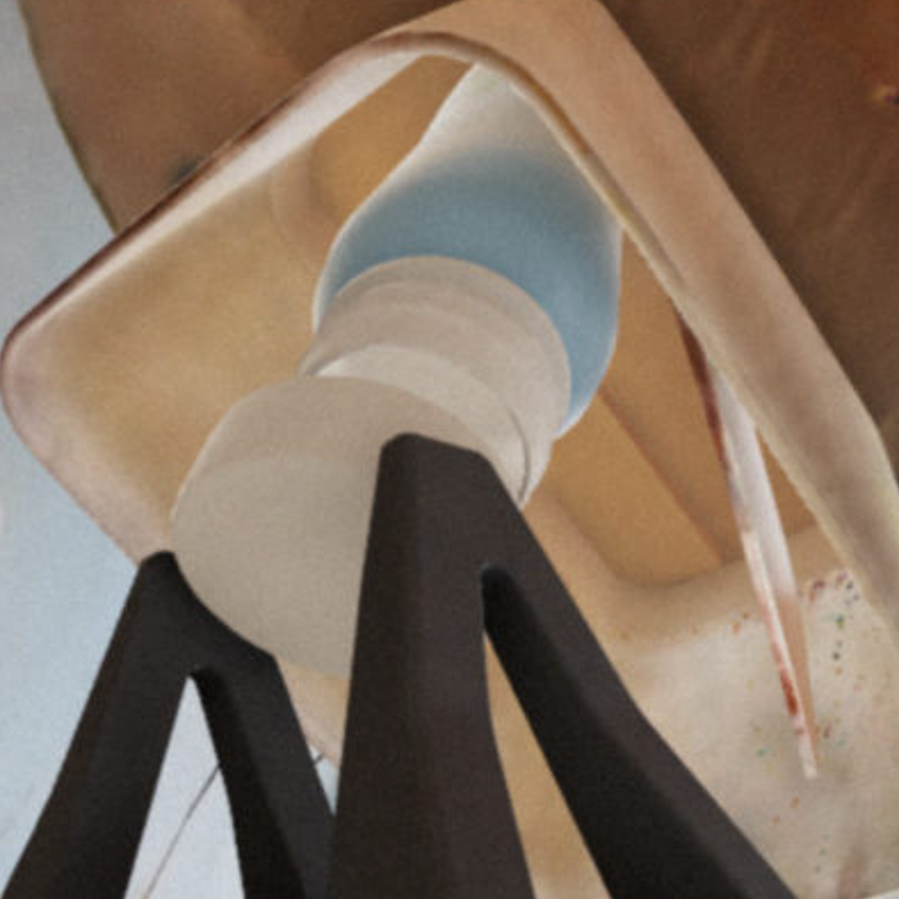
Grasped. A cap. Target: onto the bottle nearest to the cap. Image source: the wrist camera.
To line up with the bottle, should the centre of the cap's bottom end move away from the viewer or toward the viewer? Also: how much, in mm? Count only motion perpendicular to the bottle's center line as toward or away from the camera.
2.6 mm toward

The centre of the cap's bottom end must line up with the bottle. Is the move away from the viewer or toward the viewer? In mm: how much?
2.6 mm toward

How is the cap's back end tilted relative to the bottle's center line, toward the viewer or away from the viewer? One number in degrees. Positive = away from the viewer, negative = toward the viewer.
6.1

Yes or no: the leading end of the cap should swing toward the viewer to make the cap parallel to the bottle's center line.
no

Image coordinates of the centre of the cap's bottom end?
(360, 501)

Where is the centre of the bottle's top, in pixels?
(405, 455)

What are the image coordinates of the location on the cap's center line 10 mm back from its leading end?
(338, 559)

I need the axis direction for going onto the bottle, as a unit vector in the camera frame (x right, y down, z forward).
[0.33, -0.42, 0.84]

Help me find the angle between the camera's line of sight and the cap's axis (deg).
48.3

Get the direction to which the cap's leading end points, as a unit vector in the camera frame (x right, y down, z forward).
[0.30, -0.53, 0.79]

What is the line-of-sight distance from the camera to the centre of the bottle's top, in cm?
13.9 cm

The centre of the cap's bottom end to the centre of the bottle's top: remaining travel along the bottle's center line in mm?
9.0 mm

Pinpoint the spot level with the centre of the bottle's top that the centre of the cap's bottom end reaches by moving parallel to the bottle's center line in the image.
(380, 460)

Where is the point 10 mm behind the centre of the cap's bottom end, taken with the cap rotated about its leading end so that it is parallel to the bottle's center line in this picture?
(336, 551)
